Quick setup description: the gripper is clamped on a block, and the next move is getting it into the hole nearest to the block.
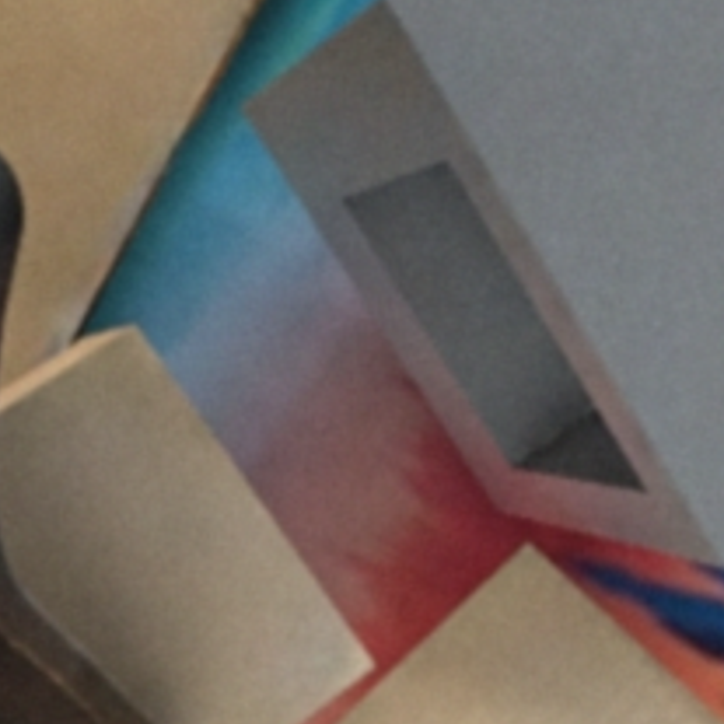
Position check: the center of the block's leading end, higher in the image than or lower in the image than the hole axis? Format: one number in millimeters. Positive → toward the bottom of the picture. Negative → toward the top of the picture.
-4
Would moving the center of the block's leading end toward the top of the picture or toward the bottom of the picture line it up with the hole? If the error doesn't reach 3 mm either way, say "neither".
down
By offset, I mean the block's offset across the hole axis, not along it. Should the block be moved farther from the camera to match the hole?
Yes
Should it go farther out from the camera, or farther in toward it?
Farther out from the camera, 5 mm.
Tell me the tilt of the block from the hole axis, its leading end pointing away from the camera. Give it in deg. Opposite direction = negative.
1
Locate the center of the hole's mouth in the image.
[483, 335]
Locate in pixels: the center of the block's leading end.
[220, 488]
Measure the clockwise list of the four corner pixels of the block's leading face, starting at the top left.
[86, 336], [135, 323], [376, 666], [283, 611]
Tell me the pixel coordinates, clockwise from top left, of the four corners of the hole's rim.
[341, 198], [446, 158], [649, 493], [511, 468]
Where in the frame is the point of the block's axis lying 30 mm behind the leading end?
[52, 605]
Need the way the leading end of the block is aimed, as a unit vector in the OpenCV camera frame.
[0.75, -0.58, 0.32]
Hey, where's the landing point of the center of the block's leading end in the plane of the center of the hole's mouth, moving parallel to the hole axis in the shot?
[478, 311]
